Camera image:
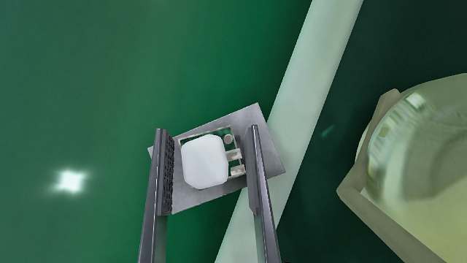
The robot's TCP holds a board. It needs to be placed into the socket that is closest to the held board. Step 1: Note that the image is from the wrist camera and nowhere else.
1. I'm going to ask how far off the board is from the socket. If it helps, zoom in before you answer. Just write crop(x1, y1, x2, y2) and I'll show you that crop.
crop(170, 80, 290, 200)
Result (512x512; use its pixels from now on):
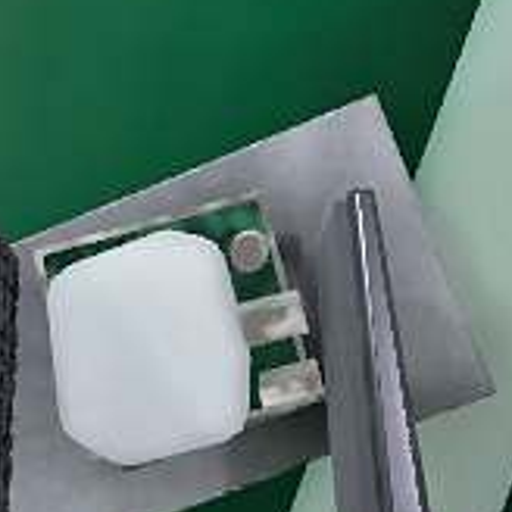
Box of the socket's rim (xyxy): [46, 189, 343, 475]
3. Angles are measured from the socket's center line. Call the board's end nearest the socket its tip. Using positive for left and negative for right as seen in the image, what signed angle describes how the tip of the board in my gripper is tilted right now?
6°
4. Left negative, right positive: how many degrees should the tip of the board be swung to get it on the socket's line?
6°
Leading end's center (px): (180, 323)
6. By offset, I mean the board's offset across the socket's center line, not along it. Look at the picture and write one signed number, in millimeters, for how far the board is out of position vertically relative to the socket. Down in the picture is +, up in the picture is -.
-3 mm
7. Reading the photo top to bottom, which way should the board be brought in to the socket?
Toward the bottom
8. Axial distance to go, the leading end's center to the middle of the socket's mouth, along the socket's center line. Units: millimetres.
Hard to tell from nearly end-on: about 0 to 17 mm. A side view would settle it.
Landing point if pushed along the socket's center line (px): (190, 317)
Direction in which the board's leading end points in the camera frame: [0.00, -0.05, 1.00]
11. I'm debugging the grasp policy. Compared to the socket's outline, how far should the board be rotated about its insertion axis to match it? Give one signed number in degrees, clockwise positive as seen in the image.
-7°
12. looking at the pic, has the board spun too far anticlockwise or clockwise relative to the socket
clockwise
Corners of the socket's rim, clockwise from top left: (46, 277), (262, 189), (343, 391), (123, 475)
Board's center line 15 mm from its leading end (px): (170, 340)
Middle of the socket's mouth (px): (192, 333)
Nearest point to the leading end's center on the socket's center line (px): (182, 340)
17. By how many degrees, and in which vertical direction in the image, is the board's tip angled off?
3° up
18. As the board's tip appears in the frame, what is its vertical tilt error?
Tip tilted up
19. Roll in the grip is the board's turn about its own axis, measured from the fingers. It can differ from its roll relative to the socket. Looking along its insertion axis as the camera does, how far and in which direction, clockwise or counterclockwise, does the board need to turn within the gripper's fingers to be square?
It needs to turn 13° clockwise in the fingers.
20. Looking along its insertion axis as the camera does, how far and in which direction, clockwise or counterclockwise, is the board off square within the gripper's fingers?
It's 13° counterclockwise off square in the fingers.
